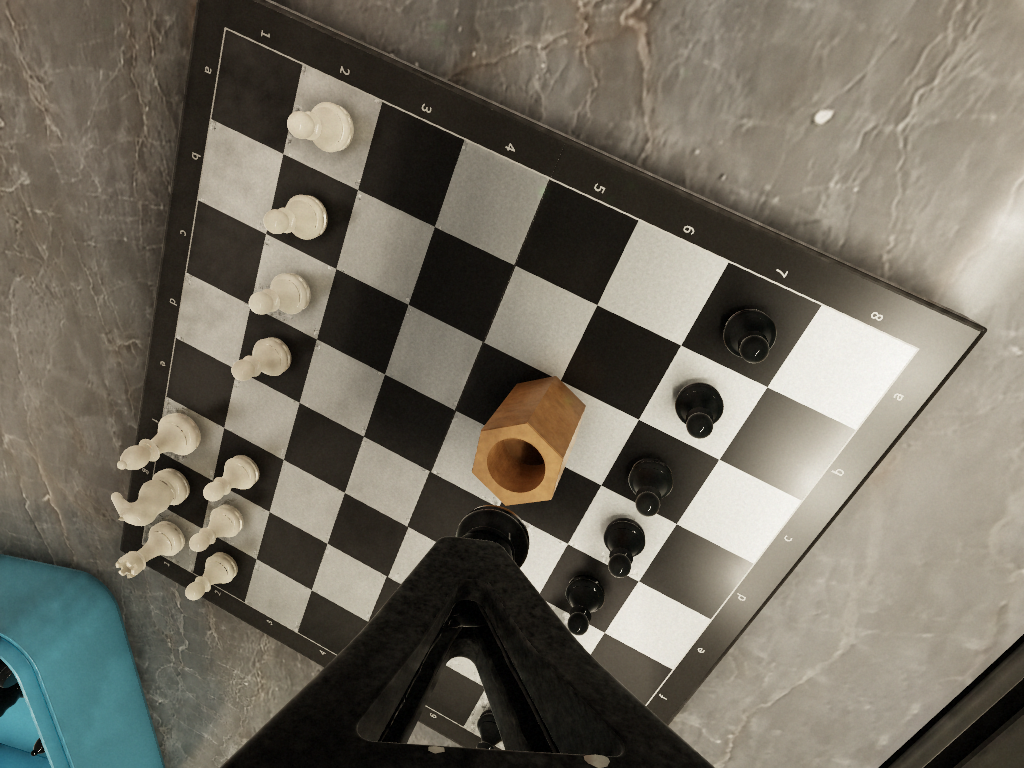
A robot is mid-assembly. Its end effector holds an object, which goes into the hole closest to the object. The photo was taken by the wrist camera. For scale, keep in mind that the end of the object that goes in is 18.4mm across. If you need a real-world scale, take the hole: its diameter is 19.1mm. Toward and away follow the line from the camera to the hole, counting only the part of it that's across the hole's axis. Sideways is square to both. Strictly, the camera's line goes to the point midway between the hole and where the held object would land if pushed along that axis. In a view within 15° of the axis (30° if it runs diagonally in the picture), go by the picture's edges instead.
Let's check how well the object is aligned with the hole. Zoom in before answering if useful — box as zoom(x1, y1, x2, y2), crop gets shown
zoom(380, 340, 710, 670)
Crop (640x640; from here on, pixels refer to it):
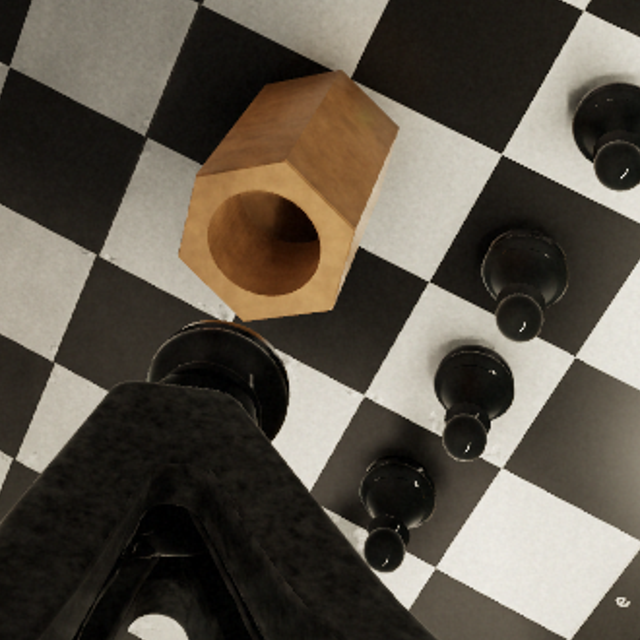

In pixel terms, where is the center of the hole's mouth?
(263, 244)

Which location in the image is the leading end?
(226, 375)

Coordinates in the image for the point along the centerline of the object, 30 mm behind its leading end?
(146, 535)

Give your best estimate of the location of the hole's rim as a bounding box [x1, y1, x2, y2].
[207, 190, 320, 296]

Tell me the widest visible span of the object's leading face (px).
137 px

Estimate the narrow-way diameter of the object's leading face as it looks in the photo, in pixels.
109 px

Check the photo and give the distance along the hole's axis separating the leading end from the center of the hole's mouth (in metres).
0.0401 m

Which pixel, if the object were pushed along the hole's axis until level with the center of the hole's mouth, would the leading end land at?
(298, 235)

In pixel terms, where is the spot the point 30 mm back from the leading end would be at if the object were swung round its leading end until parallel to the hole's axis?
(144, 532)

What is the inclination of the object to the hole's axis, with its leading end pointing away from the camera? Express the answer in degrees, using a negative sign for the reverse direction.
0

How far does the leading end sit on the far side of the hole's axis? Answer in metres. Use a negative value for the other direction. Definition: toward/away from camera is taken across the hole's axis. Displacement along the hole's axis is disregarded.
-0.0046

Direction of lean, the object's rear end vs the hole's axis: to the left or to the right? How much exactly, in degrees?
Right, 1°

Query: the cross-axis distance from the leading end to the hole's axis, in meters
0.0063 m
